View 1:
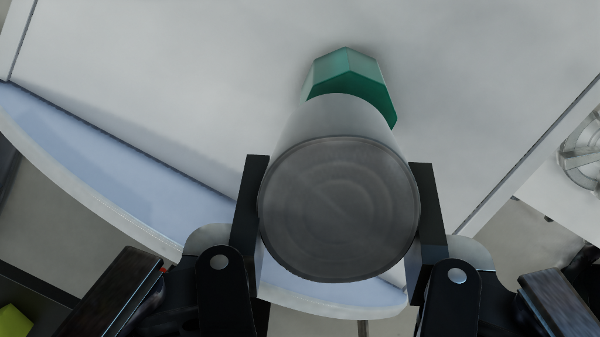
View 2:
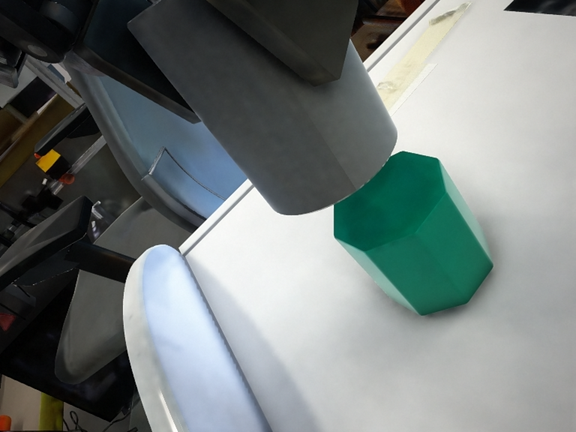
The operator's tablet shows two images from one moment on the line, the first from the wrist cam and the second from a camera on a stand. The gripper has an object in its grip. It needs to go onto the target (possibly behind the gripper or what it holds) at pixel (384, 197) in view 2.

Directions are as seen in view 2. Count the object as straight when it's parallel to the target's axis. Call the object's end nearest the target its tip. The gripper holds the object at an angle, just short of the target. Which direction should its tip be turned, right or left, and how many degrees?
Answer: Right, 5 degrees
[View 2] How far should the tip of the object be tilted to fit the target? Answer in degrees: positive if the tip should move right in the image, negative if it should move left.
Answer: +5°
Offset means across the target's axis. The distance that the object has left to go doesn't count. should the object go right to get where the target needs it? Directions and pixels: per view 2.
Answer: yes
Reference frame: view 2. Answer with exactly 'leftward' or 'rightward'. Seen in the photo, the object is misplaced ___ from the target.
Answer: leftward
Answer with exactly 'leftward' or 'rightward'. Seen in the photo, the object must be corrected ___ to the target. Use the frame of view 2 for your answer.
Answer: rightward
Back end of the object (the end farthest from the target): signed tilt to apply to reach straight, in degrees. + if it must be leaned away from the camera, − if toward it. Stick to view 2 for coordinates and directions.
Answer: -7°
